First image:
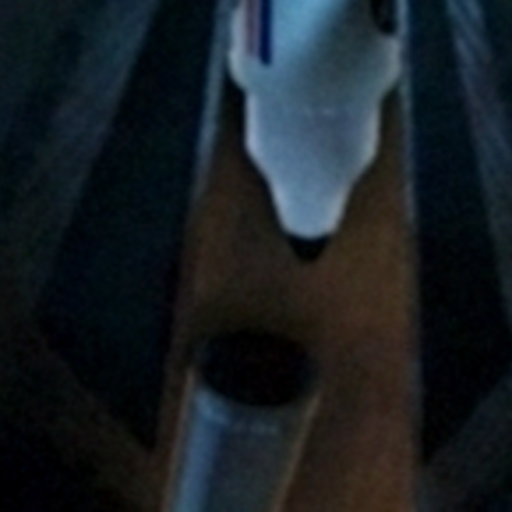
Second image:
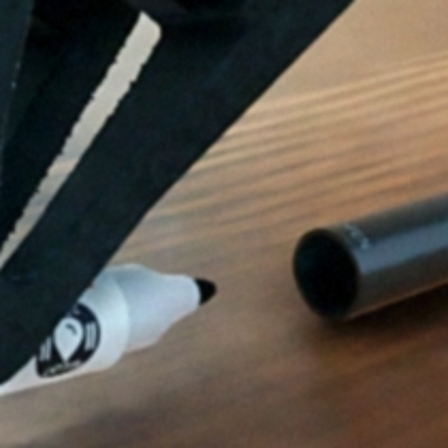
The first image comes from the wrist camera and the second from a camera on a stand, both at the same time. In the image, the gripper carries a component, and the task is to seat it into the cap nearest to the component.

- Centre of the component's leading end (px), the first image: (307, 260)
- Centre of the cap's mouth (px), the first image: (257, 368)
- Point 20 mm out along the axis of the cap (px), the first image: (286, 252)
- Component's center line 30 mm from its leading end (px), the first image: (315, 45)
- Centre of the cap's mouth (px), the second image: (326, 274)
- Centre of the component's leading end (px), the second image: (213, 288)
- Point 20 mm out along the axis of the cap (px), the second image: (233, 305)
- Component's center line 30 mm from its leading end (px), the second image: (77, 318)
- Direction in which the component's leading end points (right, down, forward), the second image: [0.75, -0.15, 0.64]
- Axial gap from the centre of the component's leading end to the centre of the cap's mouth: 22 mm
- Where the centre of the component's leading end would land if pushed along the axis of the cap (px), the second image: (314, 255)
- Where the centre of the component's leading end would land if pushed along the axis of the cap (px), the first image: (274, 387)
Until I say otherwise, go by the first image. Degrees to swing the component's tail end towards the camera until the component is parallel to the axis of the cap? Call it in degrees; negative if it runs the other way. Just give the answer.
-7
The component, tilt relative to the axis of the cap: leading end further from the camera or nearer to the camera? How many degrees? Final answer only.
Further, 7°
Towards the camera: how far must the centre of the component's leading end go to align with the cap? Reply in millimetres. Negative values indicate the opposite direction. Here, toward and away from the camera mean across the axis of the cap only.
-3
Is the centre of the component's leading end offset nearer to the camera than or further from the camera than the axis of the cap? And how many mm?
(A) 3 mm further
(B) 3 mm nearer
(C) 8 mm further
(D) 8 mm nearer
B
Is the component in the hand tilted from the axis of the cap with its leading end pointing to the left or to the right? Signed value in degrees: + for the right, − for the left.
+8
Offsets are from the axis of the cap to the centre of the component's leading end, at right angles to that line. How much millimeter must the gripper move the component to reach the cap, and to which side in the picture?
2 mm to the left
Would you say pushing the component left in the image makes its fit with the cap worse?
No
